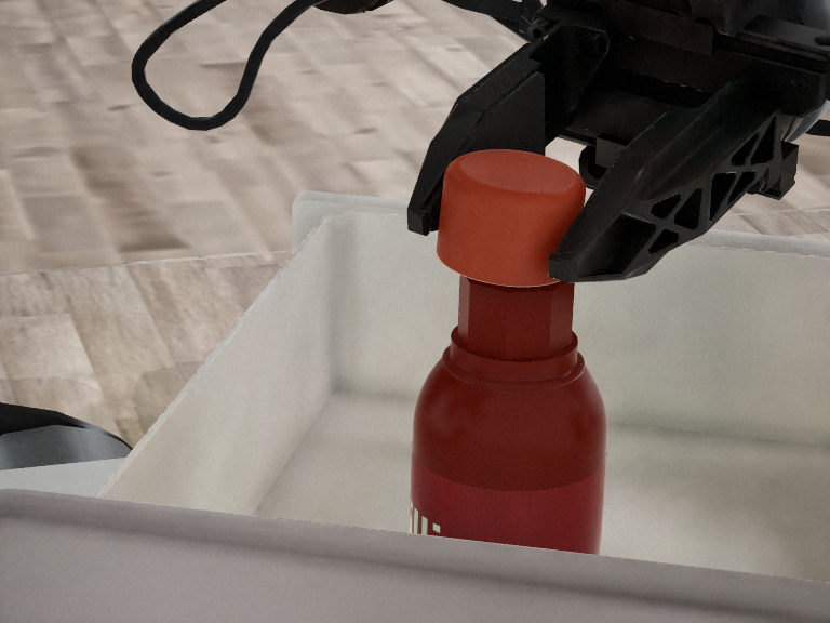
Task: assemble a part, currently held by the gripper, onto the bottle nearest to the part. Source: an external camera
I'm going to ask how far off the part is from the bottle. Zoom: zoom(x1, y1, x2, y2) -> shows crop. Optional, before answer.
zoom(340, 100, 590, 350)
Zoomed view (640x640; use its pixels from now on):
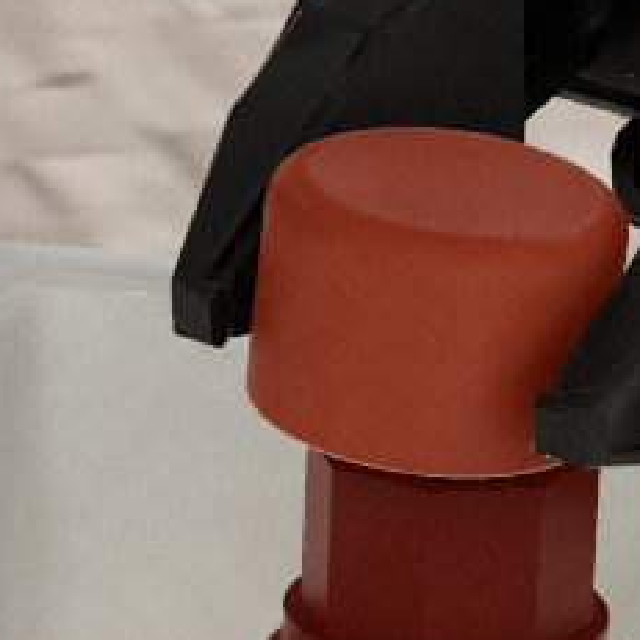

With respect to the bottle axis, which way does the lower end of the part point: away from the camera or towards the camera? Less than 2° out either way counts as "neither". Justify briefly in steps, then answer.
If it were straight, the part would be seen about 70° from end-on
It's seen about 67° from end-on
Its rear end leans 70 - 67 = 3° towards the camera, so its lower end points away from the camera
So: Away

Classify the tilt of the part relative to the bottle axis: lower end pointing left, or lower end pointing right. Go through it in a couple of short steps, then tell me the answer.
Lower end at [423, 405]
20 mm back along its center line: [451, 185]
If it were straight, that would be at [433, 180]
The difference has a component of 17.6 px right
At about 12.04 px/mm, that's 17.6 / 12.04 = 1.5 mm
Its rear end leans asin(1.5 / 20) = 4° that way, so its lower end points left
So: Left

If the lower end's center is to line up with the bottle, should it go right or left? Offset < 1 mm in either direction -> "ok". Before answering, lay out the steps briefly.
Lower end at [423, 405], bottle at [451, 442]
Gap along the axis ≈ 3.4 mm
Pushed straight on, it lands at [421, 442]
Its miss has a component of 29.4 px left
Scale that way ≈ 11.81 px/mm
Offset = 29.4 / 11.81 = 2.5 mm
So: Right

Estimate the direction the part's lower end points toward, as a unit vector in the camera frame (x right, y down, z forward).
[-0.10, 0.91, 0.41]

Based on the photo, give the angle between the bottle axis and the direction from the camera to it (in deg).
70

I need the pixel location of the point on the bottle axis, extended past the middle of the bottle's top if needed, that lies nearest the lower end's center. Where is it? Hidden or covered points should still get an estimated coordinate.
[452, 405]
